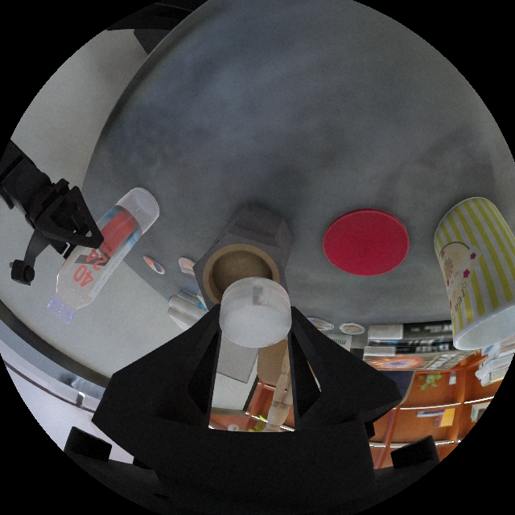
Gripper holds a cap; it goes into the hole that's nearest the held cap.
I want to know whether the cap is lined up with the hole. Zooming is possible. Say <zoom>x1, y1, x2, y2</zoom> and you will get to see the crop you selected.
<zoom>170, 210, 310, 350</zoom>
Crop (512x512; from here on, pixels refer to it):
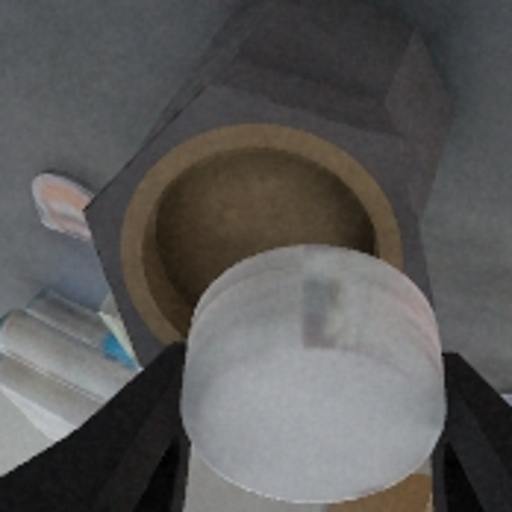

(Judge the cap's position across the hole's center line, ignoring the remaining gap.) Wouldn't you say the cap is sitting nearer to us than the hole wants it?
No

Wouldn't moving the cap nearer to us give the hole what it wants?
Yes

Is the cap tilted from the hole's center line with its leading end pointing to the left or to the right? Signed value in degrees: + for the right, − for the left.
-1.1

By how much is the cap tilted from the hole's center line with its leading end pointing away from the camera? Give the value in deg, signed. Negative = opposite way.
-10.8

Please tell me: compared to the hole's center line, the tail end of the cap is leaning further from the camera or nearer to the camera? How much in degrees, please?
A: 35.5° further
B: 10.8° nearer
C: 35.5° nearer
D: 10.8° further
D
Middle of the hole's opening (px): (259, 264)
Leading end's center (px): (314, 343)
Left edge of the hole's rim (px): (141, 250)
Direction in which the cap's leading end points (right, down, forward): [0.00, -0.45, 0.89]
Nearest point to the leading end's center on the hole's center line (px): (250, 307)
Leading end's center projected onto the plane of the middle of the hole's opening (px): (314, 296)
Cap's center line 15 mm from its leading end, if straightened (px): (313, 393)
